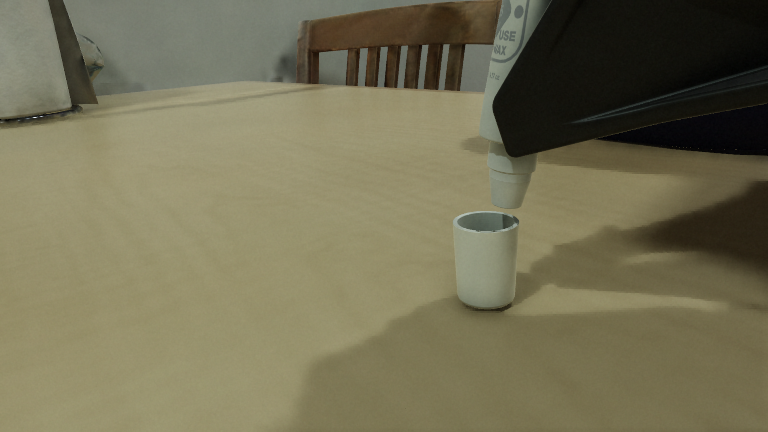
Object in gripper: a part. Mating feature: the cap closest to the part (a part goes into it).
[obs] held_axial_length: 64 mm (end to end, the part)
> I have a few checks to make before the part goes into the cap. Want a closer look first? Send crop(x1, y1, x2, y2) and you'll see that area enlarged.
crop(430, 110, 620, 300)
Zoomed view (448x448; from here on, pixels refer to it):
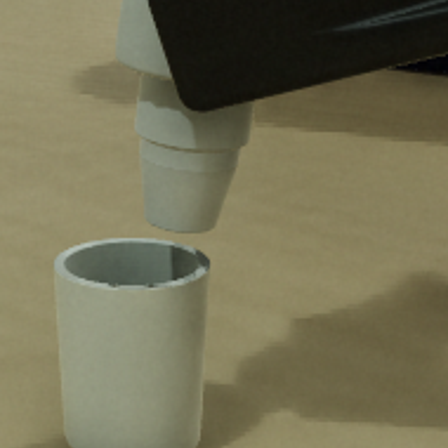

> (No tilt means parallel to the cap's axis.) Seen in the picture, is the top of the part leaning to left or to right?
right

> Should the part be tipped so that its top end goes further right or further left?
left

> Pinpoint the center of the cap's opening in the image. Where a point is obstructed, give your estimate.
[131, 262]

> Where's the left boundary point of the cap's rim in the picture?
[64, 262]

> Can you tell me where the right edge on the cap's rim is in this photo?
[199, 262]

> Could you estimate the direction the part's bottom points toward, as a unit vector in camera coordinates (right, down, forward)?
[-0.04, 0.93, 0.36]

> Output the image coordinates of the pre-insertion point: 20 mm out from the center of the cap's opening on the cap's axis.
[130, 58]

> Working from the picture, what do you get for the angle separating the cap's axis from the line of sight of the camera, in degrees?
71.1

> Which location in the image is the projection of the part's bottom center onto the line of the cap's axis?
[130, 225]

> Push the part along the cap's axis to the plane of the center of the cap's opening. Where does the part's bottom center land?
[179, 262]
